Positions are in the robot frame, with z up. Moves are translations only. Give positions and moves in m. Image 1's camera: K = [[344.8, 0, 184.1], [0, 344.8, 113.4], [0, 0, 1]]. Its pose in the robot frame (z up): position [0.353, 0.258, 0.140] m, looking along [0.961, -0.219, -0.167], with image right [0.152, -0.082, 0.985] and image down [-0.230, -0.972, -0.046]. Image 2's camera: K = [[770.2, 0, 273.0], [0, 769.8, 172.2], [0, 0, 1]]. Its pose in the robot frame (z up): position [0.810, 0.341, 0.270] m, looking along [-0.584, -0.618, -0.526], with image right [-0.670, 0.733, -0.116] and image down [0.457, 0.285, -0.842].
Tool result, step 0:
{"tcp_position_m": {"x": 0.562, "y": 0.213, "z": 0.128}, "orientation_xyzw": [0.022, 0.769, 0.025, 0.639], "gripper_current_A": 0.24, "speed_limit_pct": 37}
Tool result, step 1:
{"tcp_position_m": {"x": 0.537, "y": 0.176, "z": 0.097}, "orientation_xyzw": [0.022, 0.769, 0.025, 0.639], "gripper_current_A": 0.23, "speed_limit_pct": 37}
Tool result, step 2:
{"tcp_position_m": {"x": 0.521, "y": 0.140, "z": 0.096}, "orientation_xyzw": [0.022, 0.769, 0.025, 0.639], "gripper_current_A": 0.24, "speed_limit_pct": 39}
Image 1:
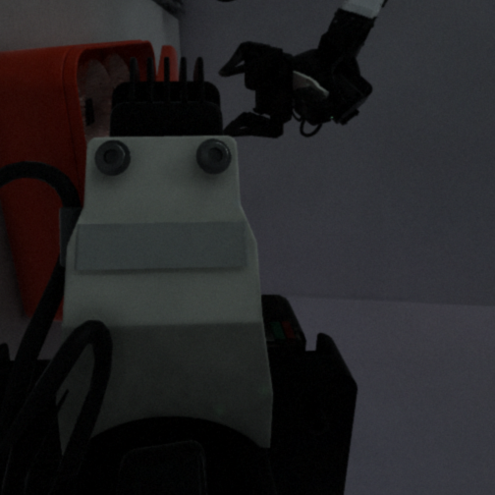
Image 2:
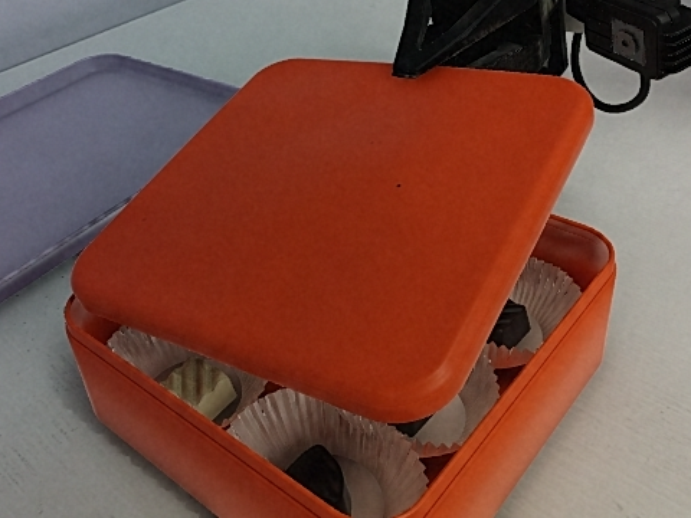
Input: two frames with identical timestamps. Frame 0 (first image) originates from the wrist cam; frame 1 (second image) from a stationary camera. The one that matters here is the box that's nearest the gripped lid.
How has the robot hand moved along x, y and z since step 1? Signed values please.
{"x": -0.016, "y": -0.036, "z": -0.001}
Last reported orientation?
[0.022, 0.769, 0.025, 0.639]
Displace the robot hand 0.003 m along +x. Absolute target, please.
{"x": 0.524, "y": 0.140, "z": 0.096}
